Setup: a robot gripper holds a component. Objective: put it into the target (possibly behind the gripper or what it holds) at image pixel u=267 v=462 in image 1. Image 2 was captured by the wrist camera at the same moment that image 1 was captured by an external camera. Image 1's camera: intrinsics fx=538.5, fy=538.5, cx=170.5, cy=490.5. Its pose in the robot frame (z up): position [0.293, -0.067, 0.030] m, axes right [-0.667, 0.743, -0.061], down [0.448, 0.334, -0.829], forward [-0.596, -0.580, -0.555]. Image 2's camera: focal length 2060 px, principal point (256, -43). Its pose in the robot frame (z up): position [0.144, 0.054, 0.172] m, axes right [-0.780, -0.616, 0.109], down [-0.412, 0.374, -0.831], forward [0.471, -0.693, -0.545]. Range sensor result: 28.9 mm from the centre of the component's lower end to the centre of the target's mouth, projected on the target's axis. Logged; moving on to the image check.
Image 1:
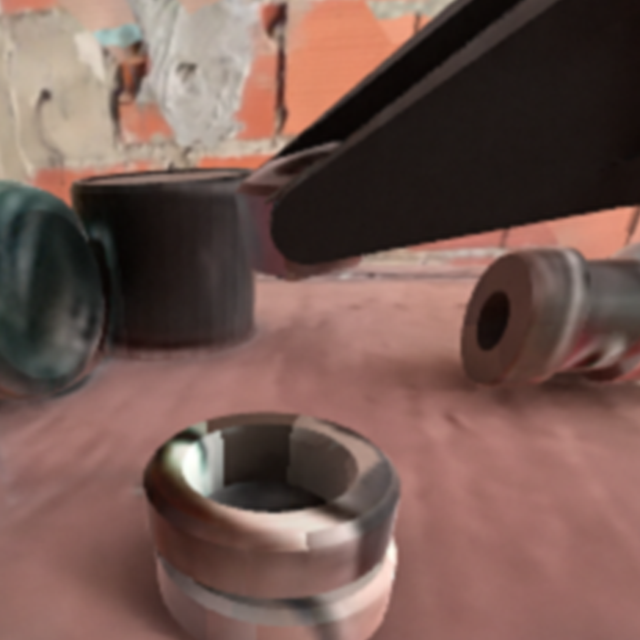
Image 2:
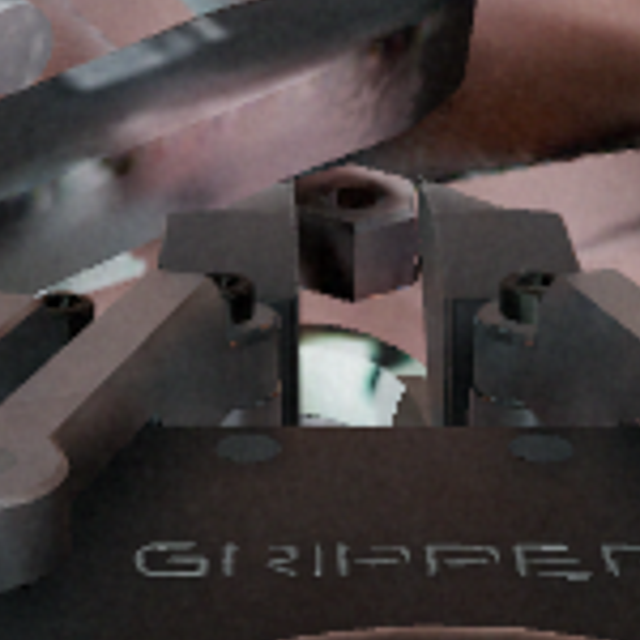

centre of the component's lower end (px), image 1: (316, 256)
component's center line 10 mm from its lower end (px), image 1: (306, 163)
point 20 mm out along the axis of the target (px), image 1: (273, 330)
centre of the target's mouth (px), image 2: (321, 422)
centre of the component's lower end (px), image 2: (351, 271)
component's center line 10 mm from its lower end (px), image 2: (352, 192)
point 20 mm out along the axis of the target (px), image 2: (343, 301)
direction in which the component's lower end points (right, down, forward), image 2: [0.01, 0.93, 0.36]
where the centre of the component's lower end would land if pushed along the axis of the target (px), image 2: (319, 450)
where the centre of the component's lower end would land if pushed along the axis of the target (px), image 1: (299, 463)

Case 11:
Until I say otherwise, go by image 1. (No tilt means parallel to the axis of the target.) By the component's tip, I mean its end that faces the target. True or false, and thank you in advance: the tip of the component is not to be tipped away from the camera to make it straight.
True

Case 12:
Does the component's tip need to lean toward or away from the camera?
It needs to lean toward the camera.

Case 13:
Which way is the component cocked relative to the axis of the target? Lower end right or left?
right
